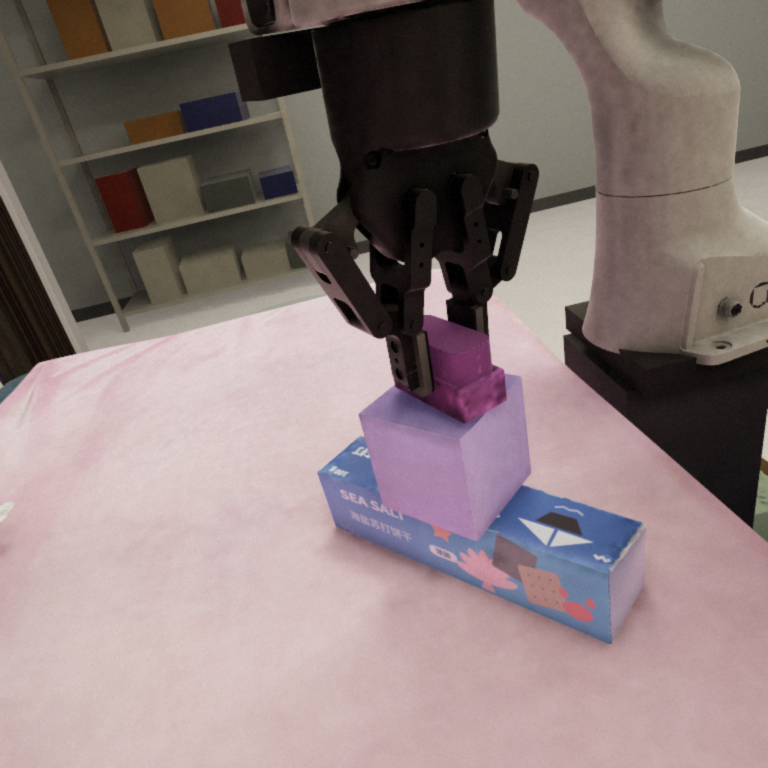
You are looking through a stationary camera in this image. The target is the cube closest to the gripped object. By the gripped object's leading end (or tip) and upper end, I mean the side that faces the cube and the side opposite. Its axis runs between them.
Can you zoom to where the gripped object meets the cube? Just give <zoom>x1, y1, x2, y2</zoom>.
<zoom>220, 250, 600, 630</zoom>
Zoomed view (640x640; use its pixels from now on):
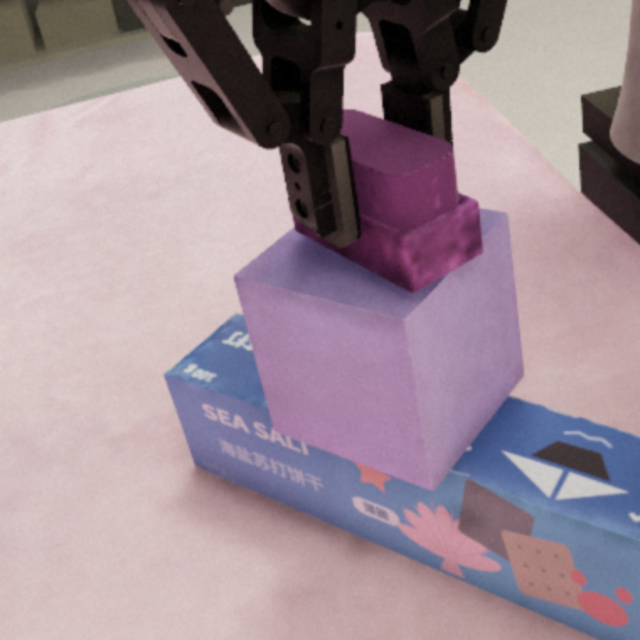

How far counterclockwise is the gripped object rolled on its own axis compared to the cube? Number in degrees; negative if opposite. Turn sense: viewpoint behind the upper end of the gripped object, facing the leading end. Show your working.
Across its leading end, its midline runs from [348, 259] to [418, 221]
Matched to the cube, that would run from [358, 263] to [408, 218]
So it's rolled about 17° clockwise
Final answer: -17

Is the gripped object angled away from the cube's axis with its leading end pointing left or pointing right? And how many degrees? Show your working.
Leading end at [384, 240]
30 mm back along its center line: [372, 160]
If it were straight, that would be at [371, 159]
The difference has a component of 1.3 px right
At about 3.15 px/mm, that's 1.3 / 3.15 = 0.4 mm
Its upper end leans asin(0.4 / 30) = 1° that way, so its leading end points left
Final answer: 1° left

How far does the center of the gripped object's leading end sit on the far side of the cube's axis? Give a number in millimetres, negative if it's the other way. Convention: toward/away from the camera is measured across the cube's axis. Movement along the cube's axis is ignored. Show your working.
Leading end at [384, 240], cube at [371, 242]
Gap along the axis ≈ 2.8 mm
Pushed straight on, it lands at [385, 247]
Its miss has a component of 7.0 px toward the camera
Scale that way ≈ 1.45 px/mm
Offset = 7.0 / 1.45 = 4.8 mm
Final answer: -4.8
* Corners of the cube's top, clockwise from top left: [229, 275], [345, 183], [513, 210], [404, 319]
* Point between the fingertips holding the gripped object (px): [375, 194]
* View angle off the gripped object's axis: 60°
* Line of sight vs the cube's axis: 61°
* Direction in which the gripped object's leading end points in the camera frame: [0.18, 0.86, 0.48]
